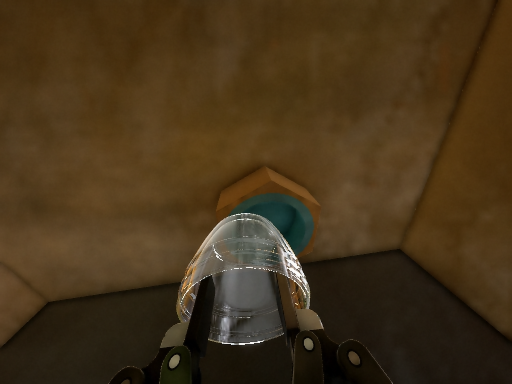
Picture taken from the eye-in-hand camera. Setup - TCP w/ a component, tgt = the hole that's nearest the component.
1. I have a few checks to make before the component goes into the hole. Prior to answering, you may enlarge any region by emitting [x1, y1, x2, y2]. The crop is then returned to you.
[130, 150, 320, 340]
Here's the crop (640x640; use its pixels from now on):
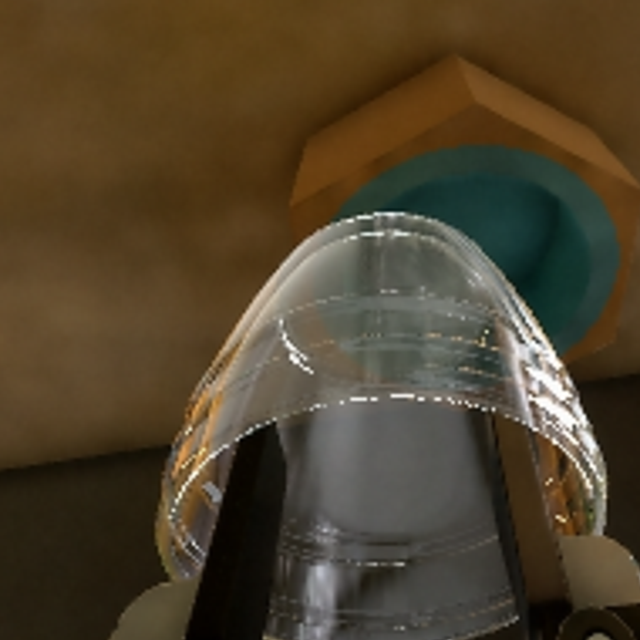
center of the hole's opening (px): (468, 282)
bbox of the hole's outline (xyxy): [342, 173, 590, 372]
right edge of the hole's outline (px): (591, 265)
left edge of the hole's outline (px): (343, 300)
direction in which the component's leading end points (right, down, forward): [-0.05, -0.42, 0.90]
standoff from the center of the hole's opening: 0.012 m
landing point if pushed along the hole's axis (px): (388, 274)

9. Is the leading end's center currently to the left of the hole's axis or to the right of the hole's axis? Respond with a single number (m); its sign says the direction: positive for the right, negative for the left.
-0.025

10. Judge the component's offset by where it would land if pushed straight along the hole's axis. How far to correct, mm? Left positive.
-25 mm

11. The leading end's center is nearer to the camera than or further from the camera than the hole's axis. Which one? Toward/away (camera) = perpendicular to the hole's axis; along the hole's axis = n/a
nearer

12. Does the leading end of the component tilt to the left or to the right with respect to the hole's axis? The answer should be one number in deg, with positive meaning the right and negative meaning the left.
2

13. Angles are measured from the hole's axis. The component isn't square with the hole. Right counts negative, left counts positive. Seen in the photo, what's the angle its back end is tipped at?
2°
